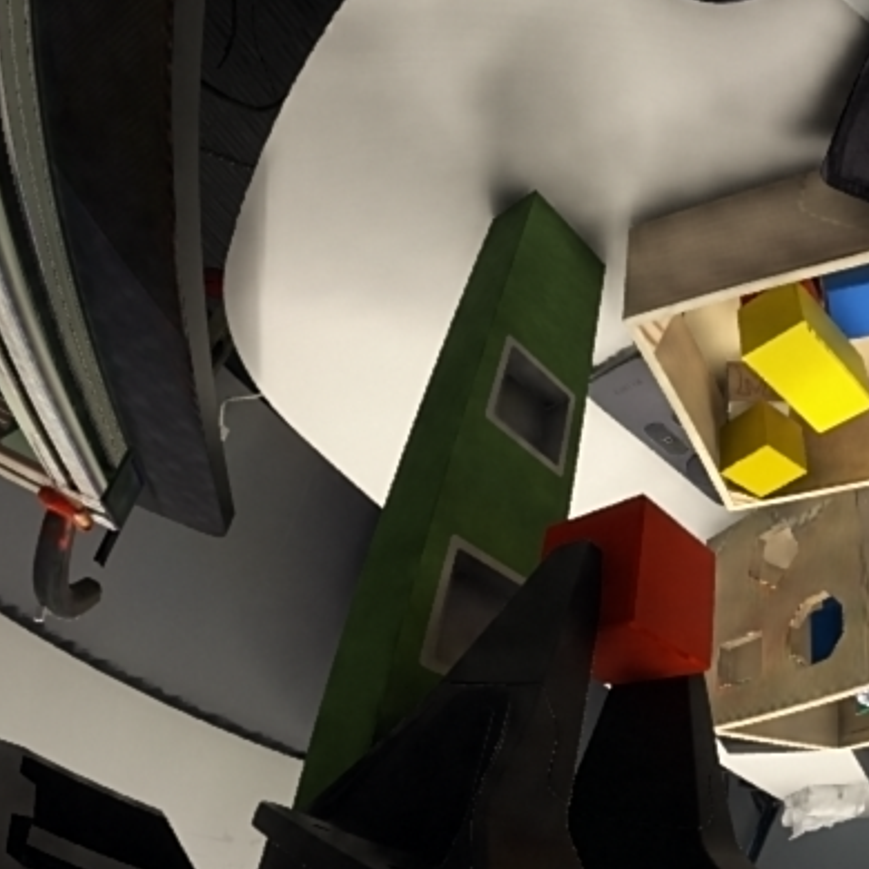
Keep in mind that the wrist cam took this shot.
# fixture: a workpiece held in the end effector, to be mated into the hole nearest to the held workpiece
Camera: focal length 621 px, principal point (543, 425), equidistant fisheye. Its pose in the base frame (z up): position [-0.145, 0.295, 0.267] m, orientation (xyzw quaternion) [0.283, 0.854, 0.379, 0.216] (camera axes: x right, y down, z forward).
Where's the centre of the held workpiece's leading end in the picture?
(577, 608)
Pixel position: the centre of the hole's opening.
(487, 623)
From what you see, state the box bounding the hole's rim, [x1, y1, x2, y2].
[429, 546, 535, 695]
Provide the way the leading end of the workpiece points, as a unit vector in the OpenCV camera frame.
[-0.71, 0.35, 0.61]
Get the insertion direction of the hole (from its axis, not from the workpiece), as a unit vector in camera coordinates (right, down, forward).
[-0.75, 0.32, 0.58]
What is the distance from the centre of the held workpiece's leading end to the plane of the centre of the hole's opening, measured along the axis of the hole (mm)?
27.3
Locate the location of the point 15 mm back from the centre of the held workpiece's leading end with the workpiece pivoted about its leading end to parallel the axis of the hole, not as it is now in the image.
(633, 597)
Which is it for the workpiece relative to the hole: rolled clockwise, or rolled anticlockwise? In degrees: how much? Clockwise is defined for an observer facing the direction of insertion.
1.7° clockwise
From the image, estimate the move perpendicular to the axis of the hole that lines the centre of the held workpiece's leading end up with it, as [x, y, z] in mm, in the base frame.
[0.0, -1.5, 0.7]
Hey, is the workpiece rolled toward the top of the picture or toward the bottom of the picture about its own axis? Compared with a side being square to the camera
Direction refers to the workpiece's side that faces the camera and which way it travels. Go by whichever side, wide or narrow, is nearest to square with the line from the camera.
up
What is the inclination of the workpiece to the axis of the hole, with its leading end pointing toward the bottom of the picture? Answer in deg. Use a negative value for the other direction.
1.7
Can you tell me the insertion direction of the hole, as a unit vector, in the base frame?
[1.00, 0.00, 0.00]
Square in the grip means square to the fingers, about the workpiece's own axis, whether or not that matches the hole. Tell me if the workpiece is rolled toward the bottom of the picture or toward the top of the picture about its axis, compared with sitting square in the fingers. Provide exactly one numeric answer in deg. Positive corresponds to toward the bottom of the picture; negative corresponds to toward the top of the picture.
-0.9
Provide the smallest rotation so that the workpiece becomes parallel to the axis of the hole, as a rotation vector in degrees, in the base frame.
[0, 0, -3]
